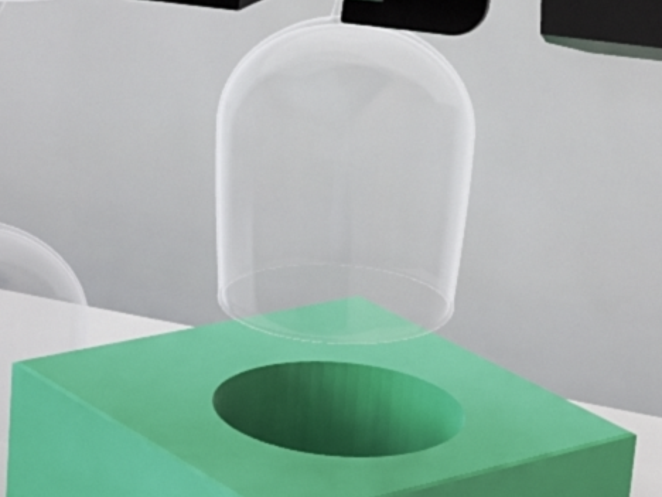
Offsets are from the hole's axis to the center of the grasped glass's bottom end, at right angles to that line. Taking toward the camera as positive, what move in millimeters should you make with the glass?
4.5 mm
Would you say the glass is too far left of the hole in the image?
Yes
